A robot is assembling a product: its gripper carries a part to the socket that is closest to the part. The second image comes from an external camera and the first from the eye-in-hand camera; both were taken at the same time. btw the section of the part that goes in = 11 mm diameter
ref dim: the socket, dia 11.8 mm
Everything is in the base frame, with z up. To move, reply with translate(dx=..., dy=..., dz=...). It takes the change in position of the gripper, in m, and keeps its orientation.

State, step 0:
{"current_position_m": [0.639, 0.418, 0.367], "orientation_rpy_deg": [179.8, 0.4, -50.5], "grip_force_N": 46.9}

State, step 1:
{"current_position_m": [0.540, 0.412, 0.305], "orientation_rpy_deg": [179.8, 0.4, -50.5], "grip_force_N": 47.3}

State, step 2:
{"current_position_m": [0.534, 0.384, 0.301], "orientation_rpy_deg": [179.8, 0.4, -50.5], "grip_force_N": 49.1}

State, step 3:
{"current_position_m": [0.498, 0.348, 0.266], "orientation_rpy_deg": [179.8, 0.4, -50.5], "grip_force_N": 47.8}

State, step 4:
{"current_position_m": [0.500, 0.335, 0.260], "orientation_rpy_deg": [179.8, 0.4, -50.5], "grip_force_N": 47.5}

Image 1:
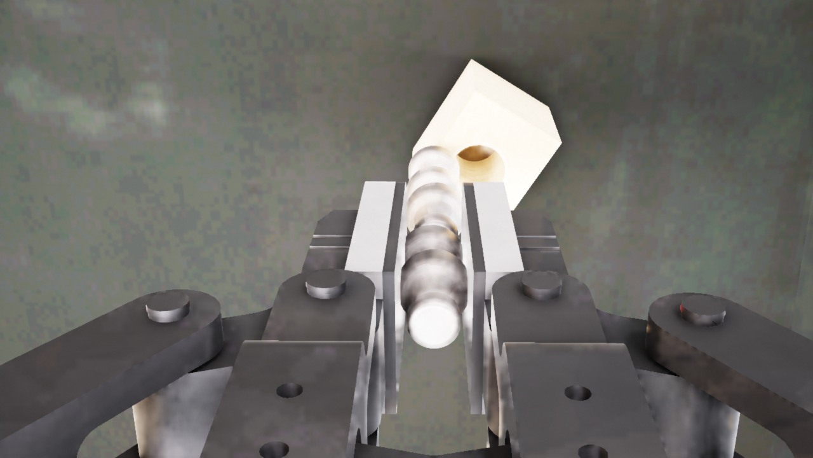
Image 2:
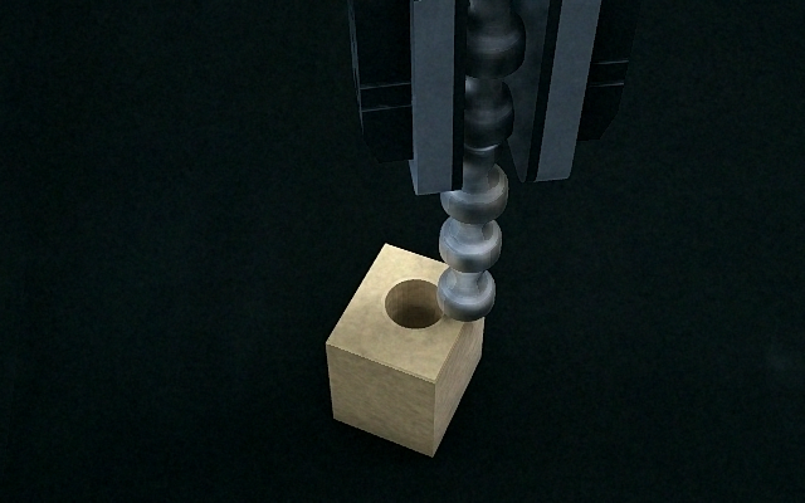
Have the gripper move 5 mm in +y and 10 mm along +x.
translate(dx=0.010, dy=0.005, dz=0.000)
